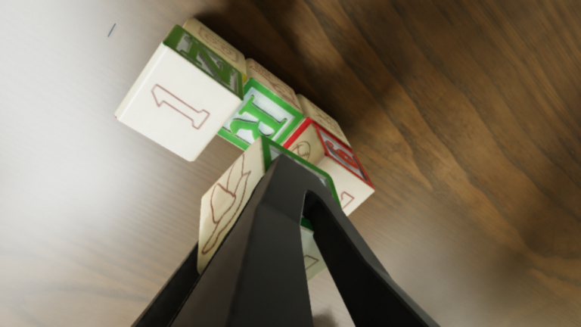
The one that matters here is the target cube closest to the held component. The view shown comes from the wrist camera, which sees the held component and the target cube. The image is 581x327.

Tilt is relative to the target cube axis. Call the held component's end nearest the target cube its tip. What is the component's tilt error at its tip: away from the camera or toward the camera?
The tip is off by 9.5° toward the camera.

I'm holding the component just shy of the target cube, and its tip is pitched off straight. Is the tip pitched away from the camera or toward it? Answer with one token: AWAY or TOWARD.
TOWARD
